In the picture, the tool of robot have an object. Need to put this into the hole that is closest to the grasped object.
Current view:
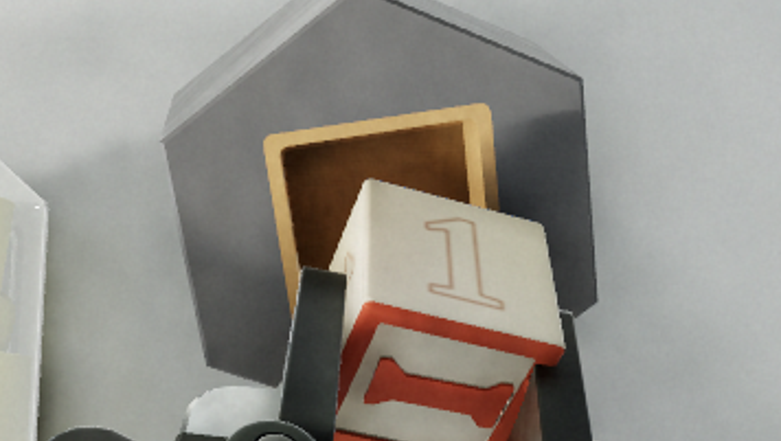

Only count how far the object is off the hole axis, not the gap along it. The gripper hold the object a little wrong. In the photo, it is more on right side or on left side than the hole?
Right side
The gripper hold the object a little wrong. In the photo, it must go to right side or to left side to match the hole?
Left side
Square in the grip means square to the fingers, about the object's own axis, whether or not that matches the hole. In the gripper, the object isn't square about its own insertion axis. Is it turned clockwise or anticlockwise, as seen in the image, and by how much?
clockwise, 7°
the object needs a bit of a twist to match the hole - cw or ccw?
ccw
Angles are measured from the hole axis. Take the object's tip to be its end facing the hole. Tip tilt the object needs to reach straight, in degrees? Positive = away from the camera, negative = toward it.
+17°
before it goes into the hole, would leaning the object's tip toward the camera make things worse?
yes
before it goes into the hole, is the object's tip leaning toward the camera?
yes
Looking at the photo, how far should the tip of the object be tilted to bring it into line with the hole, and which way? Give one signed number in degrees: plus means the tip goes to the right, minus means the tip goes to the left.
-12°
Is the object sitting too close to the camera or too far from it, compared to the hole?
Too far
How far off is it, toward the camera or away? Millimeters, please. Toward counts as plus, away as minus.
-5 mm
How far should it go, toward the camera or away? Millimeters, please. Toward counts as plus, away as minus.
+5 mm
